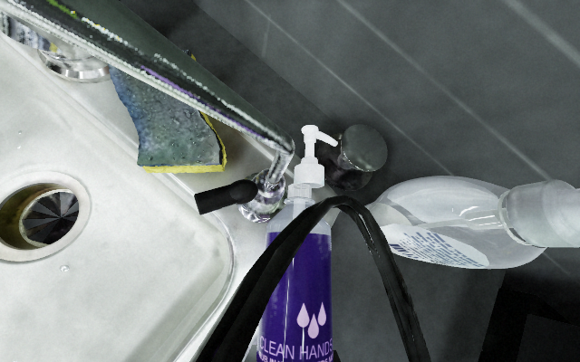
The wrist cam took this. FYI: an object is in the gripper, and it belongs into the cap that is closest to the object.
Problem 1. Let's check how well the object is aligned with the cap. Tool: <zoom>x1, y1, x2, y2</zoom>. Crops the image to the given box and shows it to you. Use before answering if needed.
<zoom>220, 160, 350, 290</zoom>
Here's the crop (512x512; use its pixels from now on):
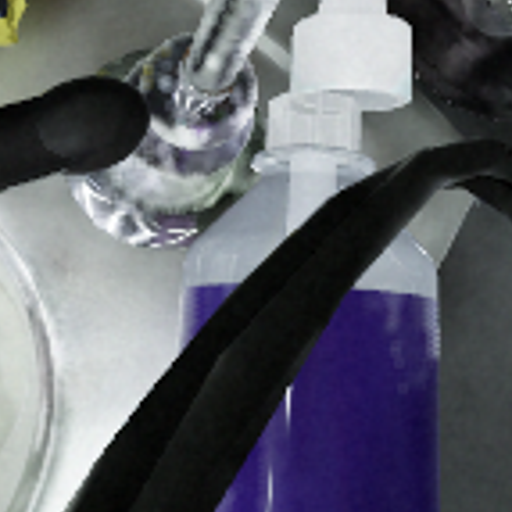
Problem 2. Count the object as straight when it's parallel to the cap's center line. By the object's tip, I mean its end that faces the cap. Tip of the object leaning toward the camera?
No
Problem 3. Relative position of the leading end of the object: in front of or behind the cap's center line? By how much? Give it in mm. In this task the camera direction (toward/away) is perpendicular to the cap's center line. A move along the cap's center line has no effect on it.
Hard to tell from this view: somewhere between 7.0 mm in front and 8.0 mm behind. A closer look or another angle would help.
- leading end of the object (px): (314, 104)
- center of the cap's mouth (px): (350, 99)
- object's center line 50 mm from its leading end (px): (306, 365)
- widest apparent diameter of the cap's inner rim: 97 px
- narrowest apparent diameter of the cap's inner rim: 20 px
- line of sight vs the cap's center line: 78 deg
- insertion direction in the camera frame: [0.04, -0.97, 0.22]
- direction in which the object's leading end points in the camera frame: [0.05, -0.95, 0.32]
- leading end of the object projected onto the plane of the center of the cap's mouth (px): (315, 94)
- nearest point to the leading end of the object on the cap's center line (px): (350, 109)
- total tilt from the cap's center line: 6 deg
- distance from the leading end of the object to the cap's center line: 8.3 mm
